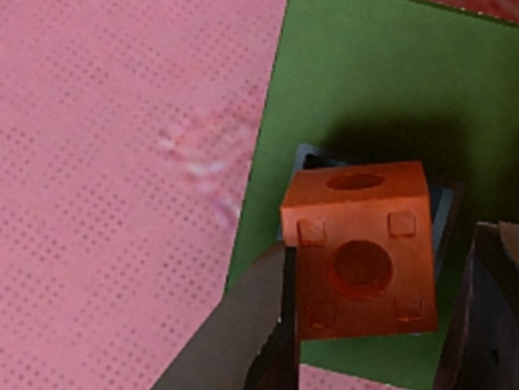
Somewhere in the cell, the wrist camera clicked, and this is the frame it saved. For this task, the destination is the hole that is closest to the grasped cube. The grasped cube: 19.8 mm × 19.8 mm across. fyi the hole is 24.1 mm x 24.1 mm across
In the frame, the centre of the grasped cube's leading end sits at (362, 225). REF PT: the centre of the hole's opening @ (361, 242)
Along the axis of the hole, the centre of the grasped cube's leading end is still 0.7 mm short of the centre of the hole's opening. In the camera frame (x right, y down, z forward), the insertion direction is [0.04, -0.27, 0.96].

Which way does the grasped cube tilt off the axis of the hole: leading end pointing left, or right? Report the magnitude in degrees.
0.0 degrees

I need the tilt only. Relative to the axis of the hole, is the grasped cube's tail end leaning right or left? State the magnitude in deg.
0.0 degrees

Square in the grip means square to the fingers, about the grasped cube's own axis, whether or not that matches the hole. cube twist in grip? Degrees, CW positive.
-7.9°

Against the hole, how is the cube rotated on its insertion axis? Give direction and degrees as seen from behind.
Anticlockwise 19.1°

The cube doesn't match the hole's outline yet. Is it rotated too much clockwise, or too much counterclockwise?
It's rotated too much counterclockwise.

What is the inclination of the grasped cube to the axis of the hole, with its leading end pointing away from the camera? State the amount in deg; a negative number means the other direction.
-0.5

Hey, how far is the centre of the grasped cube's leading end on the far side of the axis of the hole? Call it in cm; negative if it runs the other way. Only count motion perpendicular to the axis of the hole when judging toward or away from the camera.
-0.31

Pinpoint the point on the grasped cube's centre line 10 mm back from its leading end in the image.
(361, 246)

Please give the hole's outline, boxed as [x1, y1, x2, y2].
[272, 152, 455, 327]

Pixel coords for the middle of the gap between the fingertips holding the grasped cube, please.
(369, 251)

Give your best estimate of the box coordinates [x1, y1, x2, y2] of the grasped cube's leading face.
[294, 159, 429, 287]

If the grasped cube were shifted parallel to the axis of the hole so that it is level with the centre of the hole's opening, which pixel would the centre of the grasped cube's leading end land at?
(363, 224)

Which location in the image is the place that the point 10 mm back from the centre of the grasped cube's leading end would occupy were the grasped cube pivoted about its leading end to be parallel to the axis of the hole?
(361, 245)

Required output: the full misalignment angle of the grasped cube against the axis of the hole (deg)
0.5

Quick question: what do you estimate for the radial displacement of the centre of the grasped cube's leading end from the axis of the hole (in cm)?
0.31
